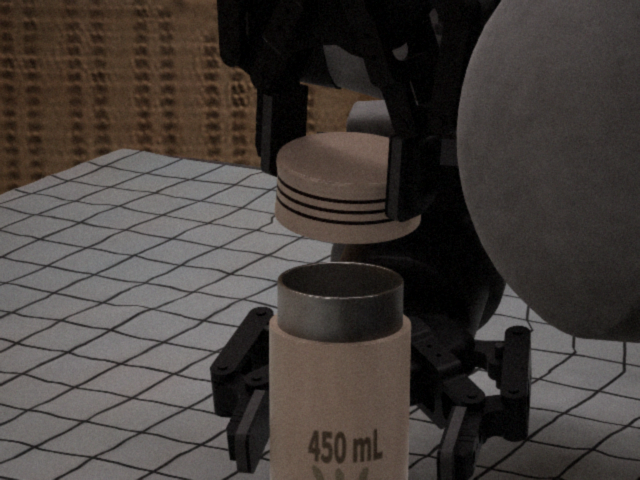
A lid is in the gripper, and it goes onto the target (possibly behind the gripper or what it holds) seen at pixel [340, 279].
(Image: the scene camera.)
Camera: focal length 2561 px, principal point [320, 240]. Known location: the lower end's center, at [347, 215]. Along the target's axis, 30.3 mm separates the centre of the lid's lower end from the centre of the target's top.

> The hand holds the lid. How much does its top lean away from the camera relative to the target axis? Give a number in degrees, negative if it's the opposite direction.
-7

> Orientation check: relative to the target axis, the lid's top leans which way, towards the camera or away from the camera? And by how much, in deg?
Towards, 7°

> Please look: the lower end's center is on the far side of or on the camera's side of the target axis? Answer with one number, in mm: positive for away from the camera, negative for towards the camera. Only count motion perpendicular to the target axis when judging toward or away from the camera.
-4.9

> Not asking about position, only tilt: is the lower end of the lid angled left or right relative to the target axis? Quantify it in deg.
Left, 2°

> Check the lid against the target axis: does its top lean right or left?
Right

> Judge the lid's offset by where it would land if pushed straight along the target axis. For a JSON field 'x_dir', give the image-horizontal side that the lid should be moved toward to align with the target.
left

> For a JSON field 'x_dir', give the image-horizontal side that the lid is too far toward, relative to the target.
right

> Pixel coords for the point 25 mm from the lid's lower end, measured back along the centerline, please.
[350, 161]

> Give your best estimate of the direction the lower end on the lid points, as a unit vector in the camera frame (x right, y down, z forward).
[-0.04, 0.92, 0.39]

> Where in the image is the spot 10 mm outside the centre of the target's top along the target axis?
[340, 257]

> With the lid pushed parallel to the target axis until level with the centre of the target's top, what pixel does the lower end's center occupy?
[347, 282]
